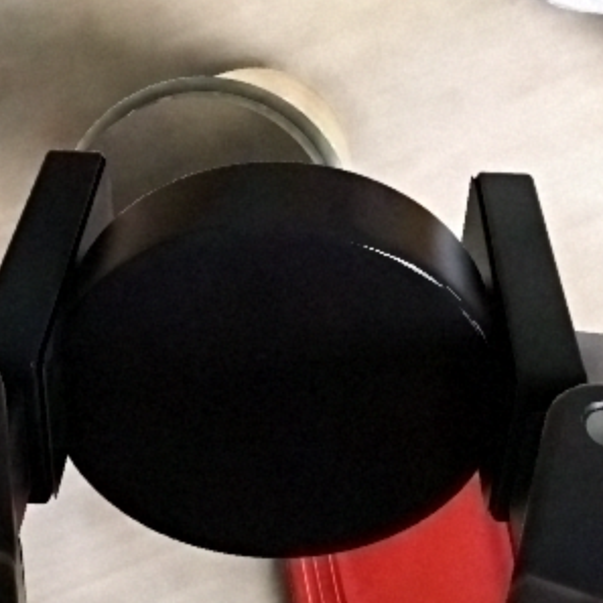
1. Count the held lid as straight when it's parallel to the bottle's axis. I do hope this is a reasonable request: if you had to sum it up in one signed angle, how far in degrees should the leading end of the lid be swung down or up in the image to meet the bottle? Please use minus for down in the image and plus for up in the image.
-28°
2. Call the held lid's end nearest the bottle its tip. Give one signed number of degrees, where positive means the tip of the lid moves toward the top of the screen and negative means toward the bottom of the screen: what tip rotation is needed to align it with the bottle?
-28
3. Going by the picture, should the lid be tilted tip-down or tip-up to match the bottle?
tip-down
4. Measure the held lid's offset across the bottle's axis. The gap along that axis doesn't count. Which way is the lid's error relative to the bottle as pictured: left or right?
Right
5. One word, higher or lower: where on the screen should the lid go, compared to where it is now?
higher
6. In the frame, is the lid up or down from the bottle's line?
It's down from the line in the frame.
